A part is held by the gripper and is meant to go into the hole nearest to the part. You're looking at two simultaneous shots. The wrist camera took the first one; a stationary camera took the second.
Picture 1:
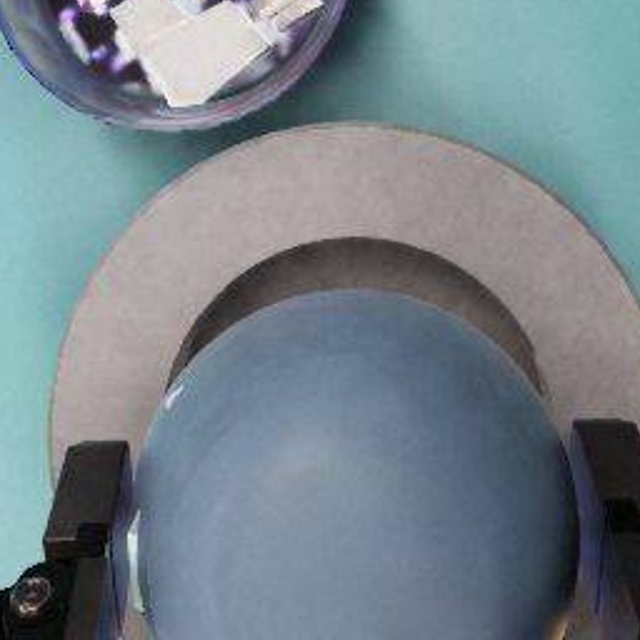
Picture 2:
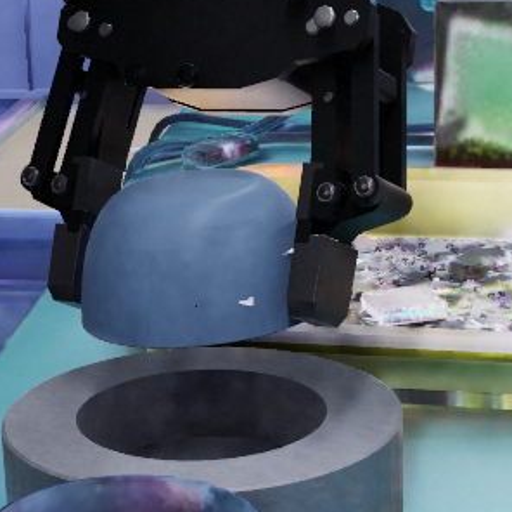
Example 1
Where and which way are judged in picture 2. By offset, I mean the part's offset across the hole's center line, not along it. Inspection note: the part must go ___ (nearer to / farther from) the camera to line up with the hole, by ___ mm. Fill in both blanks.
Nearer to, 3 mm
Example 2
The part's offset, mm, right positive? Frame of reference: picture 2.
2 mm
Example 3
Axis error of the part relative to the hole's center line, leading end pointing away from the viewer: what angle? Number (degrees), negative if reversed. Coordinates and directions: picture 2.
-2
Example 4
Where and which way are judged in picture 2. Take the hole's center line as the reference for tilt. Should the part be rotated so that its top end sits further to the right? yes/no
yes
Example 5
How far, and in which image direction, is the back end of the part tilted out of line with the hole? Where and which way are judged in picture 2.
4° to the left
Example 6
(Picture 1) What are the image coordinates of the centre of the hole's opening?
(356, 435)
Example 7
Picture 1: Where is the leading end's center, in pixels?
(352, 509)
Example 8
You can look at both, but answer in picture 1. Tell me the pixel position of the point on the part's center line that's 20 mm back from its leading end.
(358, 558)
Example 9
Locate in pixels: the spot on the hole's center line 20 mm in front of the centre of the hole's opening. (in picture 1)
(351, 469)
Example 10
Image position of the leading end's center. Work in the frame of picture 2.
(204, 310)
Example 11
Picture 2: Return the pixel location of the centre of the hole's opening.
(201, 412)
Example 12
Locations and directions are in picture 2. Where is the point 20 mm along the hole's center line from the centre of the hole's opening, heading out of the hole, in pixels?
(198, 338)
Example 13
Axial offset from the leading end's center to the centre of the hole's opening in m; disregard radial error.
0.026 m
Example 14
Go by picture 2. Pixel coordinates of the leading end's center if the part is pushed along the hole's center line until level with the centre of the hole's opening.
(208, 407)
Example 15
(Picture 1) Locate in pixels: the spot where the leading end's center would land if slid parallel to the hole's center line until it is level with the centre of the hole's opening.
(358, 460)
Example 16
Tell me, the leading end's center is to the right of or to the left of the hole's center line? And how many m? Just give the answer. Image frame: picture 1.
0.000 m
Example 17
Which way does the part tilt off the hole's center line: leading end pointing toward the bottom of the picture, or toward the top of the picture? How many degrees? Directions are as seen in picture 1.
0 degrees
